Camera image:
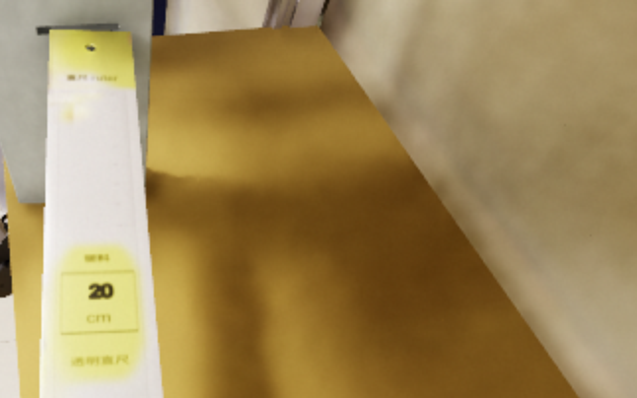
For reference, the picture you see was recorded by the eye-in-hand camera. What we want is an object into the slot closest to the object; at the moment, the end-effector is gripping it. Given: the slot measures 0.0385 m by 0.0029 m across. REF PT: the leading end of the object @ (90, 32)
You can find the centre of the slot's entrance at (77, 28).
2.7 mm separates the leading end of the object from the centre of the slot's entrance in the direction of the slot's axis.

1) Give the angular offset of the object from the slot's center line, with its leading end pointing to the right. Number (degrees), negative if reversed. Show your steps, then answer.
Leading end at (90, 32)
50 mm back along its center line: (92, 105)
If it were straight, that would be at (92, 96)
The difference has a component of 0.2 px to the right
At about 2.43 px/mm, that's 0.2 / 2.43 = 0.1 mm
Its back end leans asin(0.1 / 50) = 0° that way
=> 0

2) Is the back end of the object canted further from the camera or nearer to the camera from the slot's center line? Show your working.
If it were straight, the object would be seen about 22° from end-on
It's seen about 26° from end-on
Its back end leans 26 - 22 = 4° further from the camera, so its leading end points nearer to the camera
=> further

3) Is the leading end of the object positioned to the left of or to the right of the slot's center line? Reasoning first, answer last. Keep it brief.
Leading end at (90, 32), slot at (77, 28)
Gap along the axis ≈ 2.7 mm
Pushed straight in, it lands at (90, 29)
Its miss has a component of 12.8 px to the right
Scale that way ≈ 2.17 px/mm
Offset = 12.8 / 2.17 = 5.9 mm
=> right

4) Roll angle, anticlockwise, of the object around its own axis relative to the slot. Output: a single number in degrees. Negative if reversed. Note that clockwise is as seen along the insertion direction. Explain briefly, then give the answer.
Across its leading end, its midline runs from (49, 31) to (130, 33)
Matched to the slot, that would run from (50, 34) to (130, 30)
So it's rolled about 3° clockwise
=> -3

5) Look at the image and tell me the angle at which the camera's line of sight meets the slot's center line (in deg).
22
